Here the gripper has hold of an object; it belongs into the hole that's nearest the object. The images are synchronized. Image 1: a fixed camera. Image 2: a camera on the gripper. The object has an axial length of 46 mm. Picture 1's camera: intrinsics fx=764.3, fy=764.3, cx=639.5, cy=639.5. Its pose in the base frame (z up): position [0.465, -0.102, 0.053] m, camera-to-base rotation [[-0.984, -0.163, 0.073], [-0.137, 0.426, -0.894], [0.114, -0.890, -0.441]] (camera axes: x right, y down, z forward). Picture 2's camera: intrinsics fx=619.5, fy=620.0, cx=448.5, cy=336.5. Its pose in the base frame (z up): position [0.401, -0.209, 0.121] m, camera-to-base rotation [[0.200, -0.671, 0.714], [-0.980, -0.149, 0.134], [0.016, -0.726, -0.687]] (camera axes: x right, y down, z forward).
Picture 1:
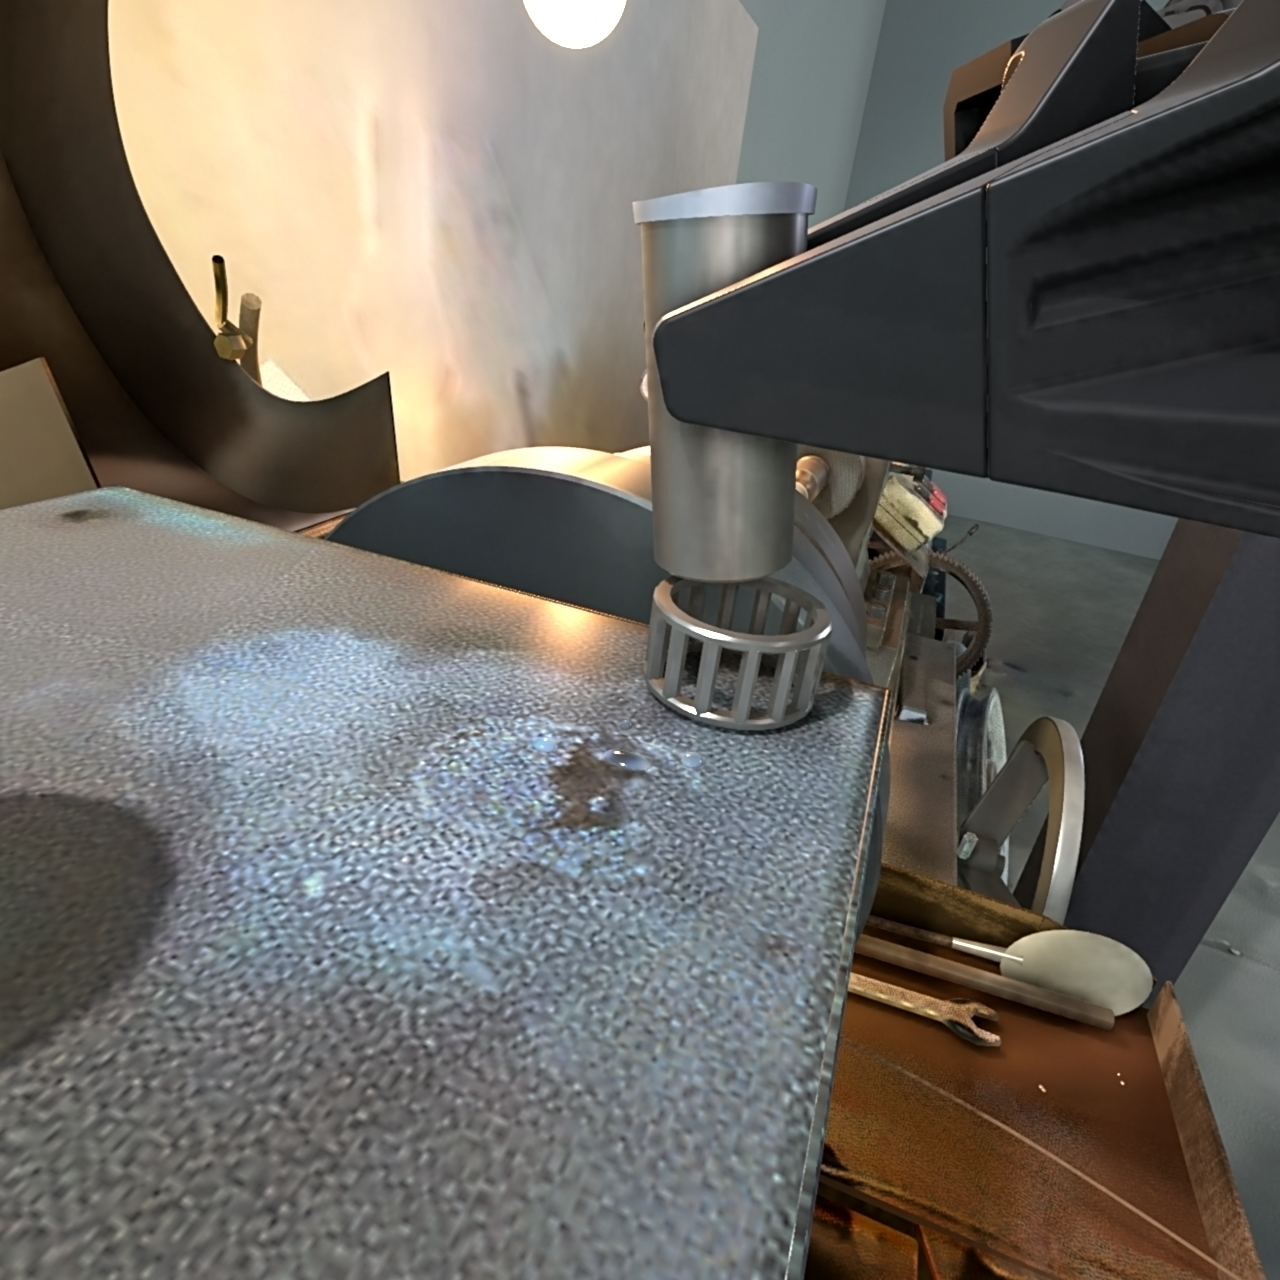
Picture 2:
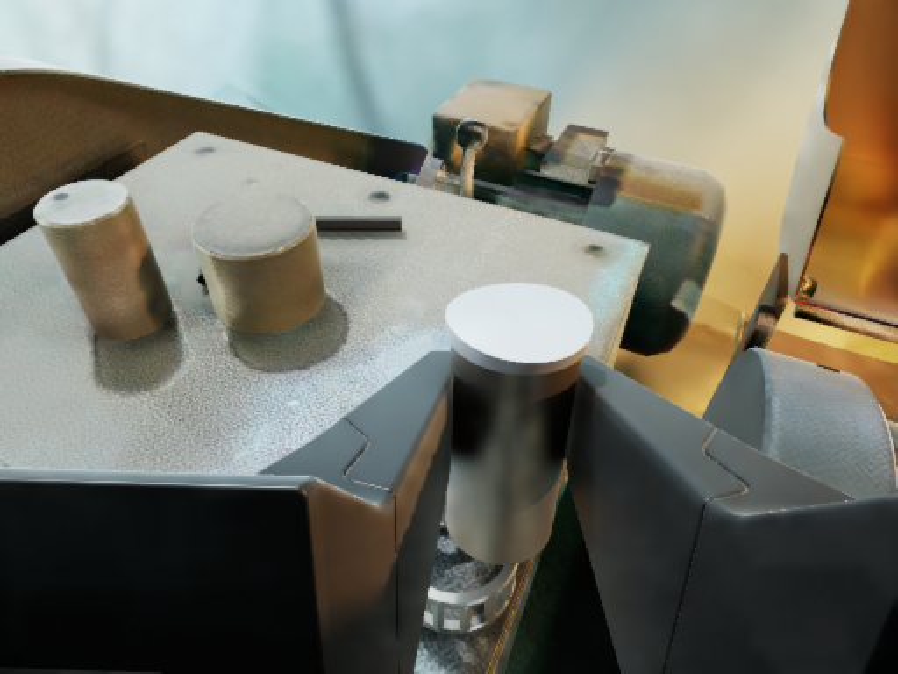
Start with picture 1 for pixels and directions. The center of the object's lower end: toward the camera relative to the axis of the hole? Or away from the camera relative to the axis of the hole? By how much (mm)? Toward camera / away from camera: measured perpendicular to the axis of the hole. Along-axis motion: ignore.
Away, 7.3 mm
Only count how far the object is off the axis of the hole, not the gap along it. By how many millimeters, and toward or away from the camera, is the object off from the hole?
7.3 mm away from the camera.
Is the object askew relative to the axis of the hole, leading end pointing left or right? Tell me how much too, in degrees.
Right, 9.0°
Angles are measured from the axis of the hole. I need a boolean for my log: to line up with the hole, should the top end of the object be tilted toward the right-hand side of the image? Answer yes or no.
yes
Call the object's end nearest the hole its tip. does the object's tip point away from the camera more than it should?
yes
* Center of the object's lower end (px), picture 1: (722, 558)
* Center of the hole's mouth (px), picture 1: (743, 602)
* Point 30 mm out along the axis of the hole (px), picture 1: (786, 374)
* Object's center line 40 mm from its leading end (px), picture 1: (723, 247)
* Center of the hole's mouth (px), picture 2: (455, 540)
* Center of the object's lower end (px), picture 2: (498, 521)
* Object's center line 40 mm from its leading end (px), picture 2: (515, 347)
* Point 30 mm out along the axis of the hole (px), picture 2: (460, 443)
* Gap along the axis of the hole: 3.3 mm
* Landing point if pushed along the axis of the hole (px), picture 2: (497, 530)
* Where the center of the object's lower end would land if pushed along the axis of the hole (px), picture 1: (719, 579)
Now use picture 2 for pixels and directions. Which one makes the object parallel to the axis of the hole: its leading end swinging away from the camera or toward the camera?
Away
